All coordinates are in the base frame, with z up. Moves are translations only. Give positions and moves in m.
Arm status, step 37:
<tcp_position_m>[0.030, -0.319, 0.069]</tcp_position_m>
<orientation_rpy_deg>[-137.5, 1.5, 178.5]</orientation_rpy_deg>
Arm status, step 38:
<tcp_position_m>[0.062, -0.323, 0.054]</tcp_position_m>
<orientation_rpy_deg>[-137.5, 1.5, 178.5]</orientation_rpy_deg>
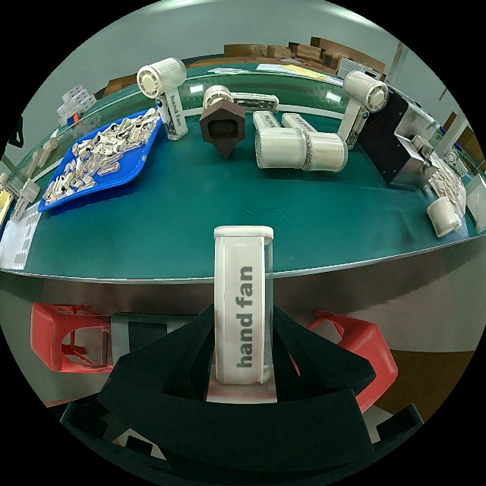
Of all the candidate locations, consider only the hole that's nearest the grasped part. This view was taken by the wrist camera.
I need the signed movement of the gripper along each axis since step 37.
[0.032, -0.004, -0.015]
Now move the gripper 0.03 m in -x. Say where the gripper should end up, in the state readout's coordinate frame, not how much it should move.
[0.032, -0.323, 0.054]
